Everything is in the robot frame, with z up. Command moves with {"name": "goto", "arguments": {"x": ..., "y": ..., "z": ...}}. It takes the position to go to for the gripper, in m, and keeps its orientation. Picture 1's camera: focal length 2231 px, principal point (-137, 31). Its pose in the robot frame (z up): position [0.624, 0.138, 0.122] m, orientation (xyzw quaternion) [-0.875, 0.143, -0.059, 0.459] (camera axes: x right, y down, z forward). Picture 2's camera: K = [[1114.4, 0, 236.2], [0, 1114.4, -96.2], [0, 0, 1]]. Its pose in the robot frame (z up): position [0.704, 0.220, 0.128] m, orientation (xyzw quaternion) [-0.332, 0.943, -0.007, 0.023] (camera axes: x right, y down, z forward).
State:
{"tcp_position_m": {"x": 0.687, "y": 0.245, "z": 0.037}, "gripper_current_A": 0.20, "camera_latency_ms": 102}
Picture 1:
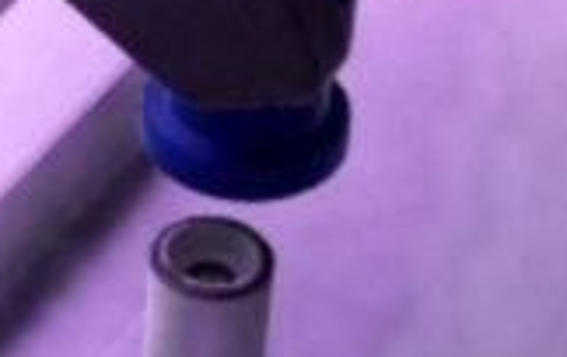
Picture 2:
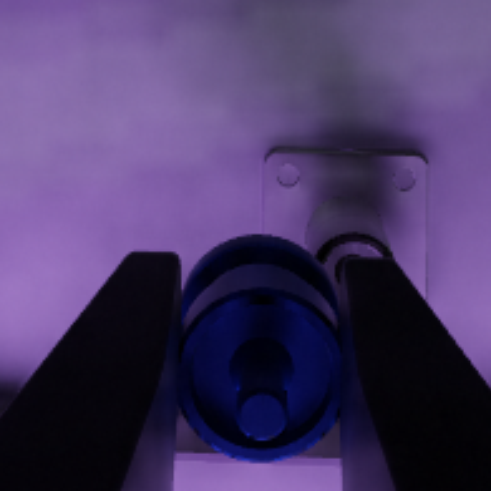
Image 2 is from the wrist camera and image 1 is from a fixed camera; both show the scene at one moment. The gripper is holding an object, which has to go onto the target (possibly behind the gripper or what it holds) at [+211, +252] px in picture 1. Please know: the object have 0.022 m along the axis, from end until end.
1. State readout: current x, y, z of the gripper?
{"x": 0.687, "y": 0.245, "z": 0.037}

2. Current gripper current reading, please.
0.20 A
